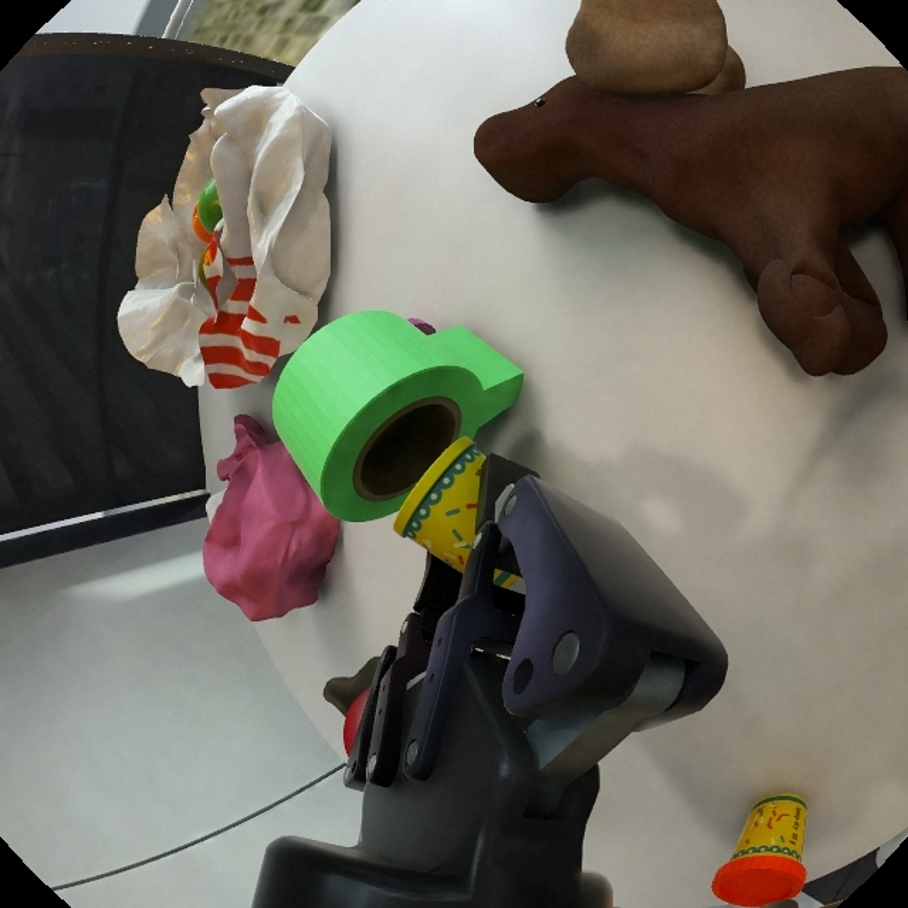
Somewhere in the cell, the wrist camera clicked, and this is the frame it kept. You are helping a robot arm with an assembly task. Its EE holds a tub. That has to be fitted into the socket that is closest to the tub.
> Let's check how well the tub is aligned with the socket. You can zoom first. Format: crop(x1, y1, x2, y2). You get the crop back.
crop(280, 340, 500, 560)
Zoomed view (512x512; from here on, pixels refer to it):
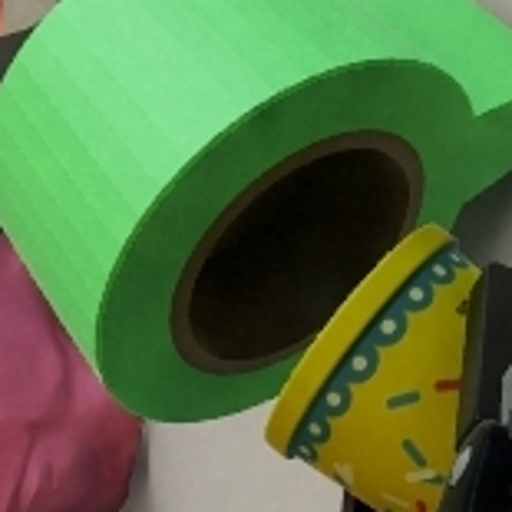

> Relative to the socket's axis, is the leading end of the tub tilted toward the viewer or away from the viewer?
toward

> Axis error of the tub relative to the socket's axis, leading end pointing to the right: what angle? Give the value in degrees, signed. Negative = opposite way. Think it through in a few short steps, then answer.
Leading end at (352, 334)
20 mm back along its center line: (446, 407)
If it were straight, that would be at (428, 417)
The difference has a component of 20.1 px to the right
At about 6.15 px/mm, that's 20.1 / 6.15 = 3.3 mm
Its tail end leans asin(3.3 / 20) = 9° that way, so its leading end points to the left
Final answer: -9
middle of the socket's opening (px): (304, 260)
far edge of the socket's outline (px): (346, 307)
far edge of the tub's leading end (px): (363, 353)
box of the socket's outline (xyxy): [189, 148, 409, 360]
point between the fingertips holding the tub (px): (471, 394)
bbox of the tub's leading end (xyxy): [262, 222, 436, 442]
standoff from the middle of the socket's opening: 16.9 mm
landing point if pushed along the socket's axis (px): (294, 270)
